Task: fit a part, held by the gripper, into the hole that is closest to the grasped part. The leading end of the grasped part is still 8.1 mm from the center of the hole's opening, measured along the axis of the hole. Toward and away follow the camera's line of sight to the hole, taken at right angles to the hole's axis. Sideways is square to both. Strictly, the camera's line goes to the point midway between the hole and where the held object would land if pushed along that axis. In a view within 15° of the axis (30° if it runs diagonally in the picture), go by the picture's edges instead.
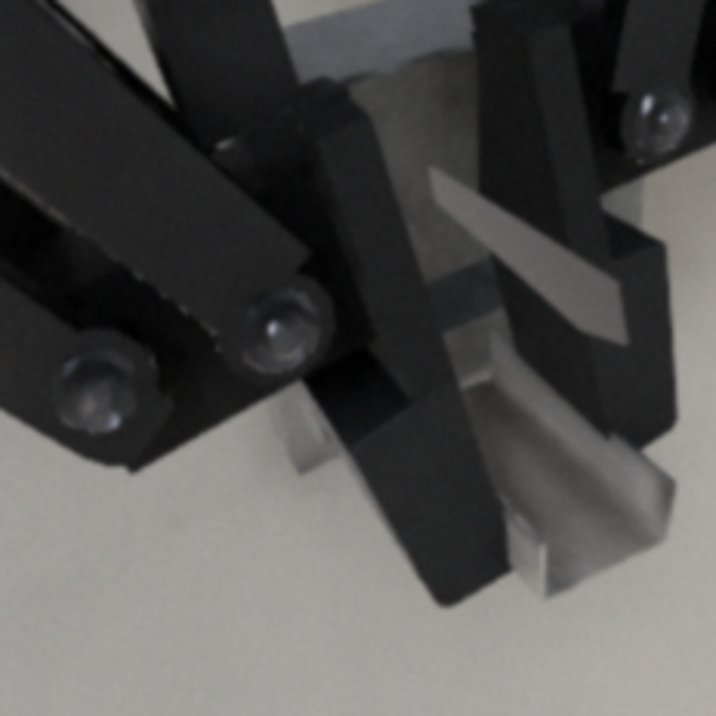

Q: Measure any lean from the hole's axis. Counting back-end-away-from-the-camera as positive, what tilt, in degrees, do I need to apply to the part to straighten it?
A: 6 degrees
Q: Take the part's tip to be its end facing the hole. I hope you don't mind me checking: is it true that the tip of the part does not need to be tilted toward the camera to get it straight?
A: No
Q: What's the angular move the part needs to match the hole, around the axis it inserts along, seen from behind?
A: 7 degrees counterclockwise
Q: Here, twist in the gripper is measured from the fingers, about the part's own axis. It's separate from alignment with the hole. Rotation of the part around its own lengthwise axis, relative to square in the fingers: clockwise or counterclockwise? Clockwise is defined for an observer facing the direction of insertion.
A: Clockwise
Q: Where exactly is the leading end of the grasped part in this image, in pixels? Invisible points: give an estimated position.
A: (440, 372)
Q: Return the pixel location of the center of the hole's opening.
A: (456, 299)
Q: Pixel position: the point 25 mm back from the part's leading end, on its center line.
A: (588, 523)
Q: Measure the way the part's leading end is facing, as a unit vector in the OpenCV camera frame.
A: [-0.55, -0.49, 0.68]
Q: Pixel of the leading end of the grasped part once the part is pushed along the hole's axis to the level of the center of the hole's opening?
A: (403, 330)
